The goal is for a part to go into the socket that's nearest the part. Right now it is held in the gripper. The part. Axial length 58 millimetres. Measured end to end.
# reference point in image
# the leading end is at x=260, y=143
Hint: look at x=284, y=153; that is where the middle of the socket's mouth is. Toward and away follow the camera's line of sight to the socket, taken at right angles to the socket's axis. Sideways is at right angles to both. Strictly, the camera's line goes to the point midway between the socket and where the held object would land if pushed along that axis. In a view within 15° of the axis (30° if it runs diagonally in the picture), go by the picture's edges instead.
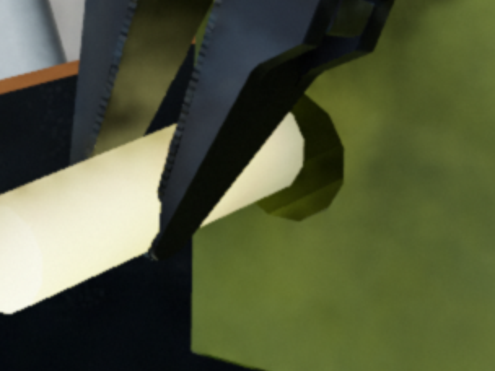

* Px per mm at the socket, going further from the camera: 5.9
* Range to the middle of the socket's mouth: 37.9 cm
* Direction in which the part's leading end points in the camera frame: [0.60, -0.22, 0.77]
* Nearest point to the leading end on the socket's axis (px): x=258, y=165
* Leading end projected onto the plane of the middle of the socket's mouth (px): x=287, y=131
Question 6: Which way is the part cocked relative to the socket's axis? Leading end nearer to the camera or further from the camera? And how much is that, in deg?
0°
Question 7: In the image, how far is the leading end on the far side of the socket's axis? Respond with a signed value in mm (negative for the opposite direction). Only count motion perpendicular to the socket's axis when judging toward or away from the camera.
-2.0
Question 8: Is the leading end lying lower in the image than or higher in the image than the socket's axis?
Higher
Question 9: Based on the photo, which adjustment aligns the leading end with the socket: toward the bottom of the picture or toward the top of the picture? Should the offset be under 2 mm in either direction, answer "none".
Down
